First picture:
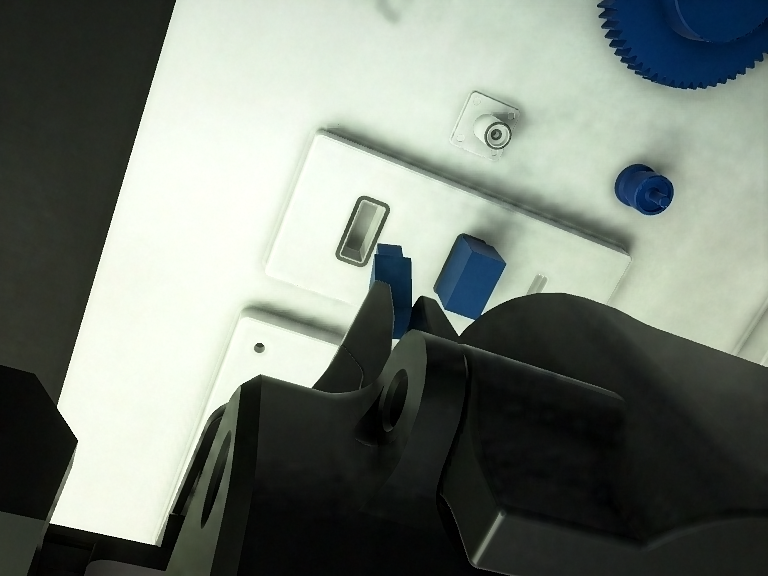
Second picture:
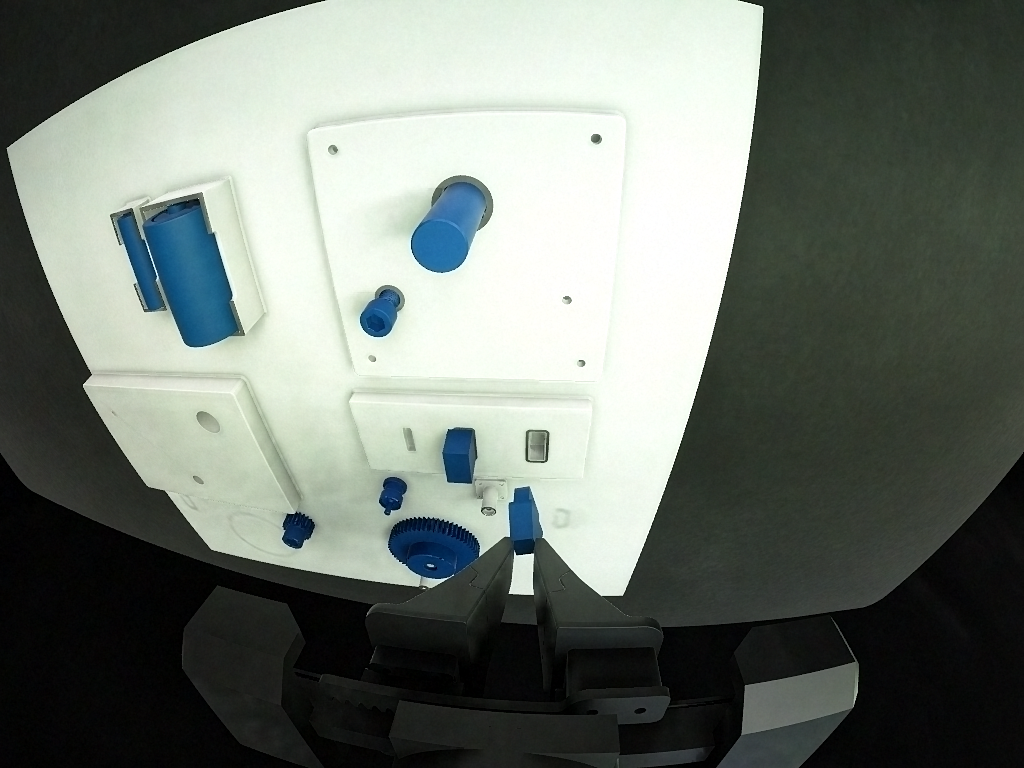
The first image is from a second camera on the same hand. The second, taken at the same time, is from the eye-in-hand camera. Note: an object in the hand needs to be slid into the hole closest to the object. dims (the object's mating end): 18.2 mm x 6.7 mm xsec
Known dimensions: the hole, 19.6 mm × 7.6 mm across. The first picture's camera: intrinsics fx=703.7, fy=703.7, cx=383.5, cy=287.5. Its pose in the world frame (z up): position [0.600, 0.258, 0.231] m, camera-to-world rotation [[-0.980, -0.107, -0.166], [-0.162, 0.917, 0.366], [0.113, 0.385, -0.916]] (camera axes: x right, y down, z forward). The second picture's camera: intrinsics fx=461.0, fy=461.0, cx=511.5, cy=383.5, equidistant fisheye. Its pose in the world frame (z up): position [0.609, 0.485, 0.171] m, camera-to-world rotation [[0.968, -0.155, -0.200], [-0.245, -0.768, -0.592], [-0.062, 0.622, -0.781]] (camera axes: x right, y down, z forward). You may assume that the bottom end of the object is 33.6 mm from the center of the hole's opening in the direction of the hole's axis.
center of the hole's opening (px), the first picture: [362, 232]
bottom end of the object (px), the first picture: [384, 273]
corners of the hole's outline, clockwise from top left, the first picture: [362, 200], [384, 208], [361, 262], [340, 254]
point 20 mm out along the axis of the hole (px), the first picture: [368, 253]
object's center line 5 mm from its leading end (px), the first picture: [385, 281]
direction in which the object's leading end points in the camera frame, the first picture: [-0.06, -0.50, 0.87]
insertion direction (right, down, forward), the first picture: [-0.11, -0.39, 0.92]
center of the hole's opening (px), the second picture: [537, 446]
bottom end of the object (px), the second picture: [527, 501]
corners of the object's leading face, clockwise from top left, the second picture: [514, 488], [529, 486], [539, 514], [524, 516]
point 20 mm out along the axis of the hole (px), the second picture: [536, 478]
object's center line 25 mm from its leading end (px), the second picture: [524, 545]
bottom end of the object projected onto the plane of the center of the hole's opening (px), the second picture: [529, 446]
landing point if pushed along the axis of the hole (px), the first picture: [372, 235]

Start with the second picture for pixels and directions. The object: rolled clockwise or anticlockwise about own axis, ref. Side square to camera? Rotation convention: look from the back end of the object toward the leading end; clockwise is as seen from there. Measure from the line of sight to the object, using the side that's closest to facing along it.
anticlockwise

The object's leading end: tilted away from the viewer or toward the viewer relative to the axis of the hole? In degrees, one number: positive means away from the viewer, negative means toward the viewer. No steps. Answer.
7.7

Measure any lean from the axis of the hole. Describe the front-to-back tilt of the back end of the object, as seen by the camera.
Leaning toward the camera

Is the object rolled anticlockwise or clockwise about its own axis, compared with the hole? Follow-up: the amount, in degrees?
anticlockwise, 14.9°

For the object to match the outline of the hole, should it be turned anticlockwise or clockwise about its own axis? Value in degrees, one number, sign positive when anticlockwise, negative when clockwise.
-14.9

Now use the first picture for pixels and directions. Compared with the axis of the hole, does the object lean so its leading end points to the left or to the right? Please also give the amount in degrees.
right, 4.7°
